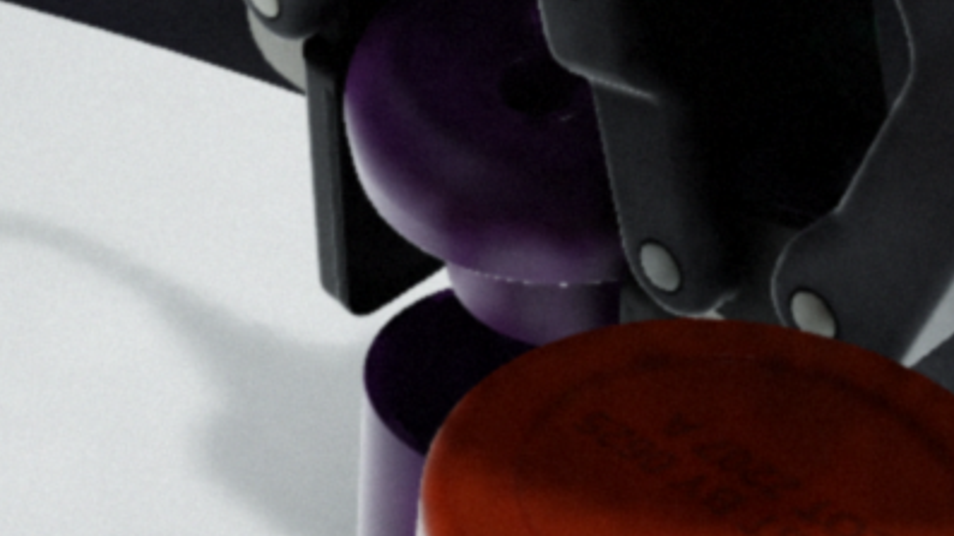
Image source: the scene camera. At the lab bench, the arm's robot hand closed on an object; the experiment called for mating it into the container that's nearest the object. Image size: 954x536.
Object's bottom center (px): (578, 251)
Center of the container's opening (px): (552, 376)
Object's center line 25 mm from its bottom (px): (568, 77)
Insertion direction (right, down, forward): [-0.09, 0.84, 0.53]
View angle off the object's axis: 45°
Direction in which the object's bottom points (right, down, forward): [0.03, 0.70, 0.71]
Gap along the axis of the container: 16 mm
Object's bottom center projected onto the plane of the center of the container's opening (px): (566, 371)
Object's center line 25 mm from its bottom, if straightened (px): (596, 48)

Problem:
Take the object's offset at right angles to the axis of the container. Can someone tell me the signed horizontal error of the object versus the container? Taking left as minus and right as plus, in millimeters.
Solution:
+2 mm

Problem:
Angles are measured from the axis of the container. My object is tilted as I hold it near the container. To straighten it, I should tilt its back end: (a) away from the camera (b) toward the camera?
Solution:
a

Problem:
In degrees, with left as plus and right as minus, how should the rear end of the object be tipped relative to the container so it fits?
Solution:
-6°

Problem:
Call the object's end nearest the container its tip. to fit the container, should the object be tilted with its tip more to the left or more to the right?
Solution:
left

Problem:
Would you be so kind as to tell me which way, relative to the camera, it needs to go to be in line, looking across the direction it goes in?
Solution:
Toward the camera

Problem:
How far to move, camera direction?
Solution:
1 mm toward the camera.
